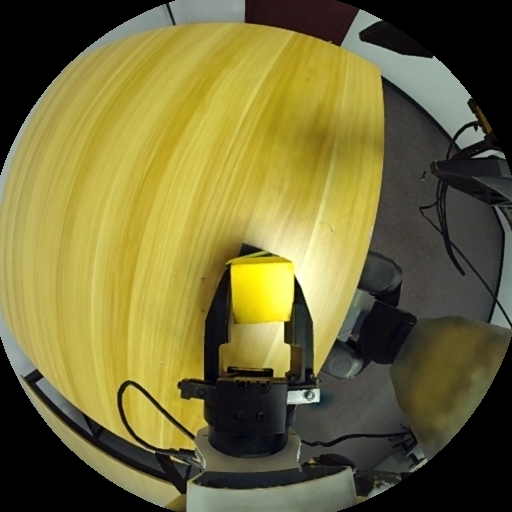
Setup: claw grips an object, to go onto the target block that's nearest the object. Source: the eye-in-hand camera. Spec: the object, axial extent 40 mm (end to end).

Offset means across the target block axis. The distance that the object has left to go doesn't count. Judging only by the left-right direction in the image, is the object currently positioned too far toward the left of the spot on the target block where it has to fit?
No
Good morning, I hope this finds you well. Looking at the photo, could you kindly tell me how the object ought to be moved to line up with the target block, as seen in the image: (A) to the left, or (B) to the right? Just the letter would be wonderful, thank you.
A
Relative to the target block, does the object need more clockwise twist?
No.
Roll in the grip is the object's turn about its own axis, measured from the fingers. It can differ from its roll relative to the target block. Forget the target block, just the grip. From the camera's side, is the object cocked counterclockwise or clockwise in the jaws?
counterclockwise
